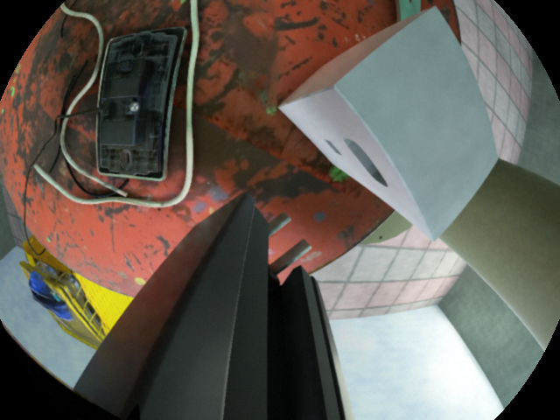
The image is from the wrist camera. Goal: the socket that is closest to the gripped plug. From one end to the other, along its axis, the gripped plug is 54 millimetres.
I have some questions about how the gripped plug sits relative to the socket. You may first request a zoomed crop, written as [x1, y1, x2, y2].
[240, 100, 440, 300]
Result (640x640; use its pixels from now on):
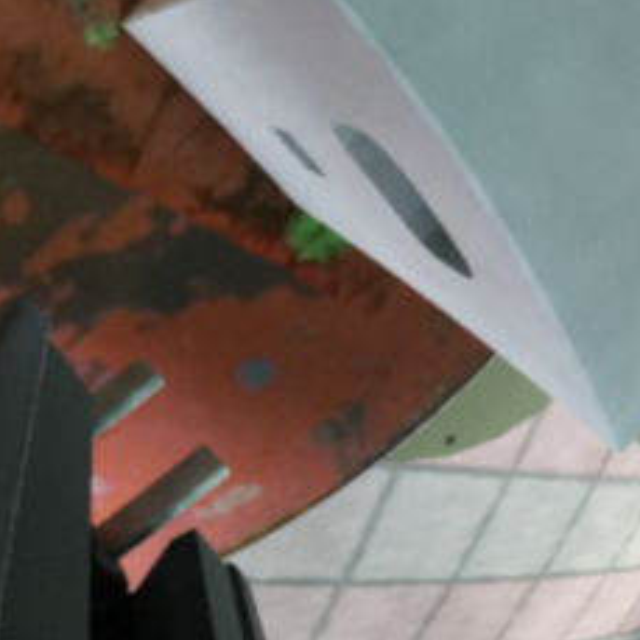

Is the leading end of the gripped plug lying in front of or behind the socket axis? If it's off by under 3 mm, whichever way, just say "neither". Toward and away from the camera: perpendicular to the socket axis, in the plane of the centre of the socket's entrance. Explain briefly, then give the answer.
Leading end at [186, 415], socket at [403, 201]
Gap along the axis ≈ 32.9 mm
Pushed straight in, it lands at [415, 195]
Its miss has a component of 12.0 px toward the viewer
Scale that way ≈ 2.05 px/mm
Offset = 12.0 / 2.05 = 5.9 mm
Answer: in front

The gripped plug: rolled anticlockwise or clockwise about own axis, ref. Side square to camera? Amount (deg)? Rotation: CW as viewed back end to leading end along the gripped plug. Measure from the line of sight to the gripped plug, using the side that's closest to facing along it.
clockwise, 30 deg

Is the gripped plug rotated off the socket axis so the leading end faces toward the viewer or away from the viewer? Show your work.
If it were straight, the gripped plug would be seen about 104° from end-on
It's seen about 86° from end-on
Its back end leans 104 - 86 = 18° toward the viewer, so its leading end points away from the viewer
Answer: away

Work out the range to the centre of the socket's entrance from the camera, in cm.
7.5 cm

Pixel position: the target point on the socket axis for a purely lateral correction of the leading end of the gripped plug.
[192, 403]

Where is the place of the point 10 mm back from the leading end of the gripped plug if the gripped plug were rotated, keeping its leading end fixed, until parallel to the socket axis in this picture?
[120, 474]
